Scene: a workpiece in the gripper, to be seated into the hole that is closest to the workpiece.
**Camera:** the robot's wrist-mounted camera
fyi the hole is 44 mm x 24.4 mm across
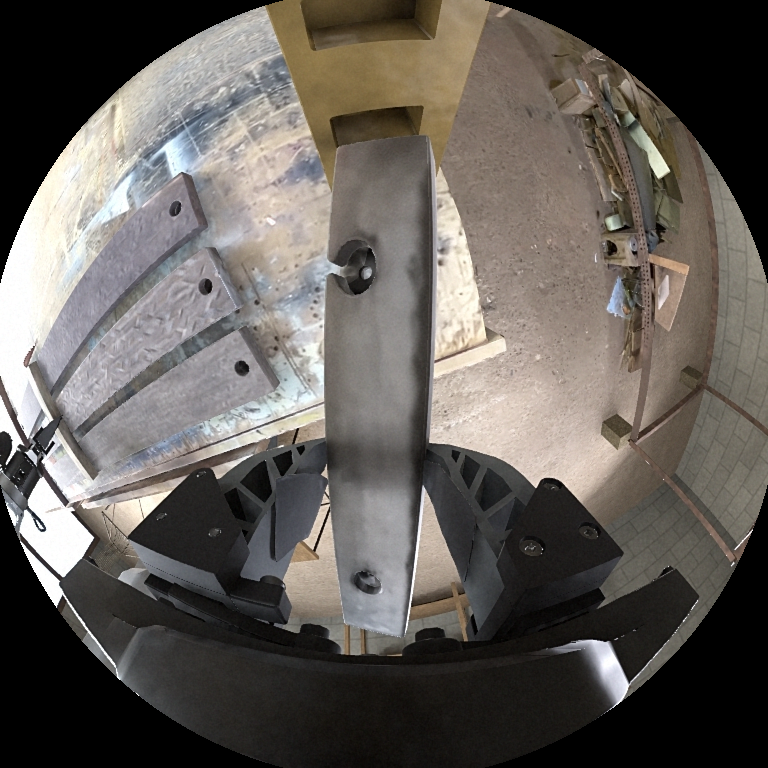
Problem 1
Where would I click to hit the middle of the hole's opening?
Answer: (377, 126)
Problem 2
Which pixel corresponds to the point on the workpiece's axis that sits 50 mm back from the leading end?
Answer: (383, 245)
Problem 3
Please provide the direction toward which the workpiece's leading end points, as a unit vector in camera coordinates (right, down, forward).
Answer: [0.02, -0.98, -0.18]
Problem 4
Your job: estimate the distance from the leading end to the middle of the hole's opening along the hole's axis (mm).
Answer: 19.1 mm
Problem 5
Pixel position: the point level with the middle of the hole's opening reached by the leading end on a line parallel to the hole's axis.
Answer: (377, 125)
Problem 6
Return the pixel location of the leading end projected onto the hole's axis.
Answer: (385, 150)
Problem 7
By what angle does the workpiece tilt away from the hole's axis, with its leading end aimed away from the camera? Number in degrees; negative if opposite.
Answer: -1
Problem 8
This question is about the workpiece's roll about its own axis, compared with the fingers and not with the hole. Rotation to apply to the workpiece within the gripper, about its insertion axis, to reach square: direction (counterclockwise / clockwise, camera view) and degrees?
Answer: clockwise, 16°
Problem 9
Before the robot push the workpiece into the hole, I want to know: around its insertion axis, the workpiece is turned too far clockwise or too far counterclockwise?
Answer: Too far counterclockwise
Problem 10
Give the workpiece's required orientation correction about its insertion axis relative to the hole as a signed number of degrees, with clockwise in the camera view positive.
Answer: 17°
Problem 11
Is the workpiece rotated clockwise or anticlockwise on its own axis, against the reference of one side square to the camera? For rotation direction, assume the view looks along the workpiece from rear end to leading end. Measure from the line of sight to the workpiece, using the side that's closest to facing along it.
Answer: Anticlockwise
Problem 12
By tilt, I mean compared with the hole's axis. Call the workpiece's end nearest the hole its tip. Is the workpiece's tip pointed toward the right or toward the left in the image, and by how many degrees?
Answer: Toward the right, 14°
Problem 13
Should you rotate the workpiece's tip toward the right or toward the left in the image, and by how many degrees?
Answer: Toward the left, 14°
